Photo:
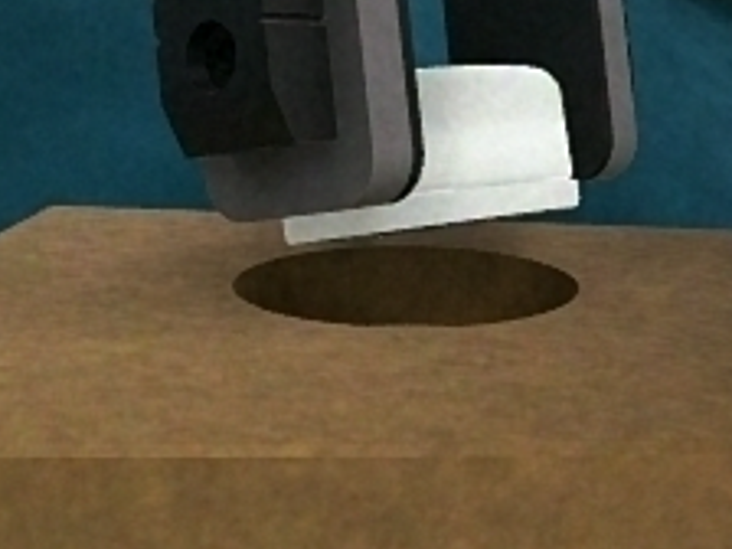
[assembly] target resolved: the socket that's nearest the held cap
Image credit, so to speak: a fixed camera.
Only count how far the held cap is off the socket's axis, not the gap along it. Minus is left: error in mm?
2.4 mm
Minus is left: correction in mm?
-2.4 mm
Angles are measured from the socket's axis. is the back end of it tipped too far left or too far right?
left
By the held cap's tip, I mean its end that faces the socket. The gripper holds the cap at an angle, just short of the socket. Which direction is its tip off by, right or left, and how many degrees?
Right, 10 degrees
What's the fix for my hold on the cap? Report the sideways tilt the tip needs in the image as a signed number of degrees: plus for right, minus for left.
-10°
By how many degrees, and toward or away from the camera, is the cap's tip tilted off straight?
11 degrees, toward the camera.
